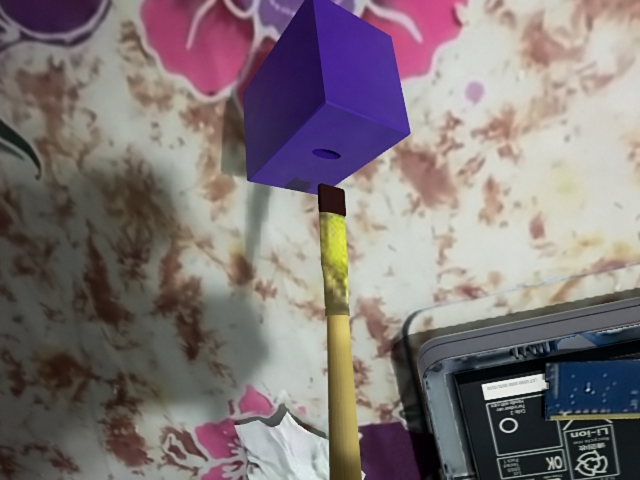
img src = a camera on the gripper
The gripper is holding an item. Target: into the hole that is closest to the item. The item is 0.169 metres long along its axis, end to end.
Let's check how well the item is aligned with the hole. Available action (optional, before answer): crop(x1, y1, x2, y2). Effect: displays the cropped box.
crop(200, 80, 420, 300)
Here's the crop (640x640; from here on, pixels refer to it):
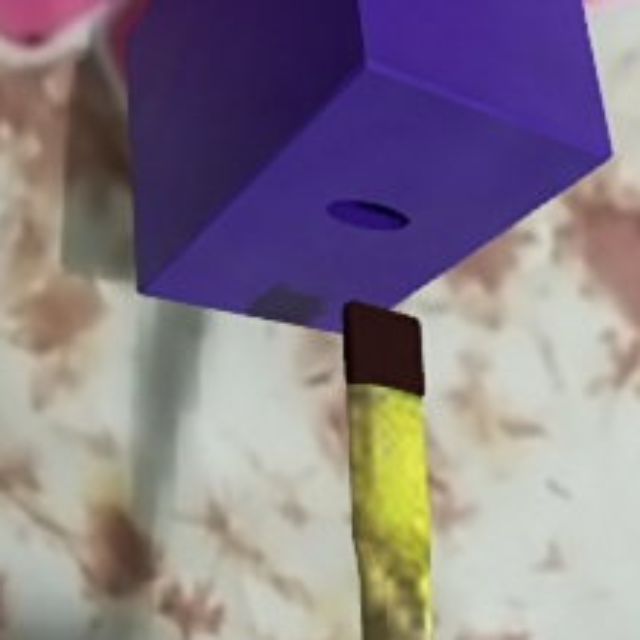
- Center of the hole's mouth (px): (367, 215)
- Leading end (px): (381, 310)
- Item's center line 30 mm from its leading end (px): (394, 577)
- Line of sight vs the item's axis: 64°
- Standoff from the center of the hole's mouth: 12.8 mm
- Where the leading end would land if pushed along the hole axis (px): (368, 208)
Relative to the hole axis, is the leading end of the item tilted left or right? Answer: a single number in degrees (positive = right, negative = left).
4
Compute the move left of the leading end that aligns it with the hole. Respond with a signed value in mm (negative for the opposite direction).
0.2
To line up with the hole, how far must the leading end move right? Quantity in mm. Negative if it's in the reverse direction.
-0.2
